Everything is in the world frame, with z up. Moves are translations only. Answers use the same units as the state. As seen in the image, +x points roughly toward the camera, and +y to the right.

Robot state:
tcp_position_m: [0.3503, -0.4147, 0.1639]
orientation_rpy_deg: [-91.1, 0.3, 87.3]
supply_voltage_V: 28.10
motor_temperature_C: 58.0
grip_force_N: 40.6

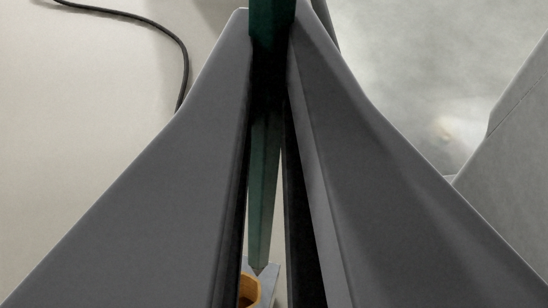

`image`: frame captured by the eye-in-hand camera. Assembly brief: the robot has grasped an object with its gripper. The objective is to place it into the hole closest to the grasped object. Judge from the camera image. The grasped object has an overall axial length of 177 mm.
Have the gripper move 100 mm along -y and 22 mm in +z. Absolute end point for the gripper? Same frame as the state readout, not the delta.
[0.3503, -0.5147, 0.1859]
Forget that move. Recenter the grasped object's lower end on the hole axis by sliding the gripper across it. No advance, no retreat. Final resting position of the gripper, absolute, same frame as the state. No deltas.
[0.3544, -0.4203, 0.1639]
